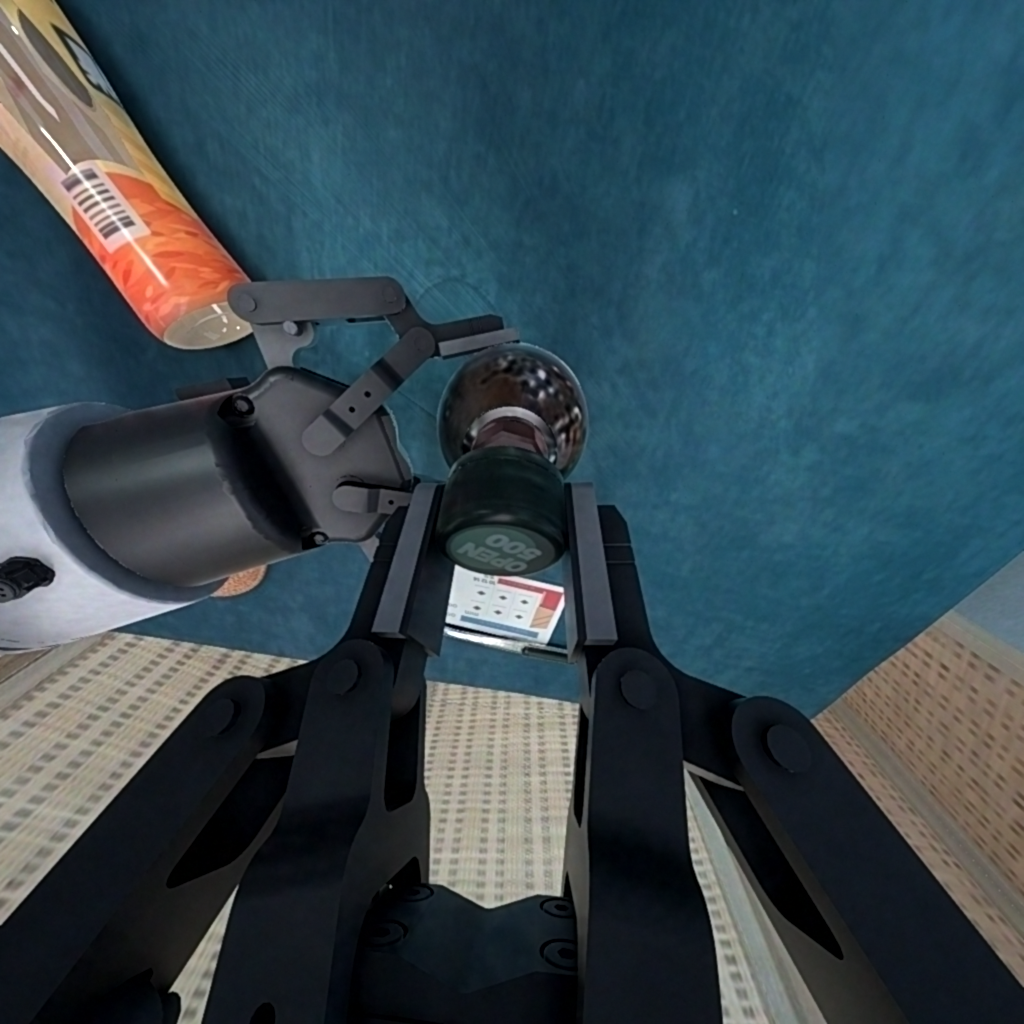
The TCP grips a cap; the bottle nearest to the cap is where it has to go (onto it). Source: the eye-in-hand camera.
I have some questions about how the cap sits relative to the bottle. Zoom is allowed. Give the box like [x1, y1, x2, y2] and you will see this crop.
[400, 410, 590, 600]
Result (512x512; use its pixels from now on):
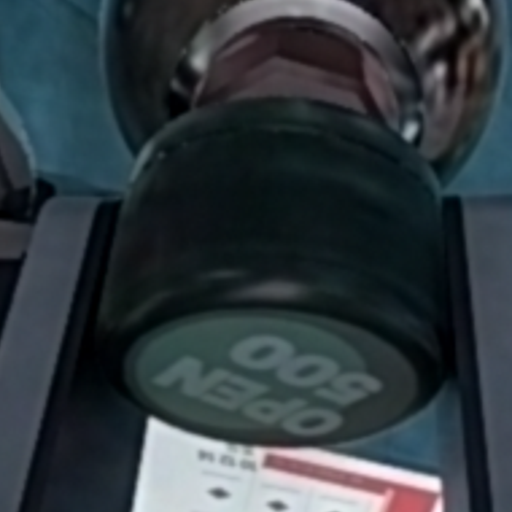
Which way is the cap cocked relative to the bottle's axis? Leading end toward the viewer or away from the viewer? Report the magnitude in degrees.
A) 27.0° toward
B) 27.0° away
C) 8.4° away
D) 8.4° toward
A
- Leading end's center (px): (285, 209)
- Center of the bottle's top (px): (291, 172)
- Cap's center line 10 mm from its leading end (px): (278, 296)
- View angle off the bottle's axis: 21.3°
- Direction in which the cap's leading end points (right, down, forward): [0.05, -0.82, 0.57]
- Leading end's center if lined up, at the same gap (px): (288, 211)
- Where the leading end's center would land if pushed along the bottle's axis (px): (288, 170)
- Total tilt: 27.0°
